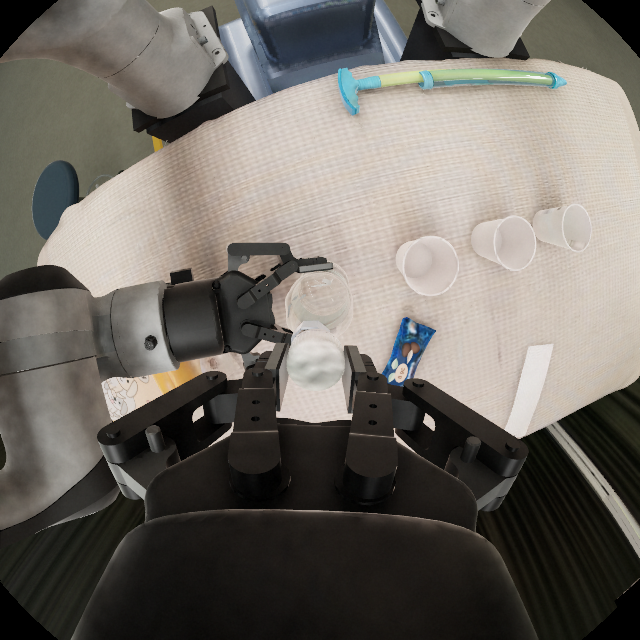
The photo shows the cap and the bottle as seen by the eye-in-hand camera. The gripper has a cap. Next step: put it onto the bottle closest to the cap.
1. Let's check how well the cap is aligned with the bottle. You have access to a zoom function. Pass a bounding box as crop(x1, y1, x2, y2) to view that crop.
crop(280, 290, 380, 390)
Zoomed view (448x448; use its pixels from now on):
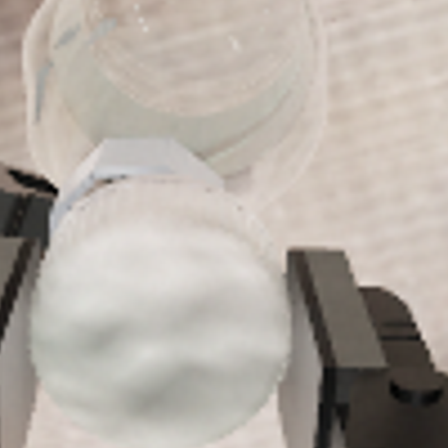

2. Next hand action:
Tilt the cap's back end 3° to the left and 2° further from the camera, pivoting on its leading end. Move the cap 5 mm to the left and 2 mm further from the camera. Then guide it straight on.
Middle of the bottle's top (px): (136, 246)
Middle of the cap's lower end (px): (161, 288)
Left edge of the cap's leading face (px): (42, 264)
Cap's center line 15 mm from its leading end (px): (159, 336)
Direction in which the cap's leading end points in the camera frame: [0.00, -0.27, 0.96]
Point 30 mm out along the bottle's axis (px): (112, 341)
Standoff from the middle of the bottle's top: 17 mm
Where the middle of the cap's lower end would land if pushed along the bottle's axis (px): (170, 239)
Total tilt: 4°
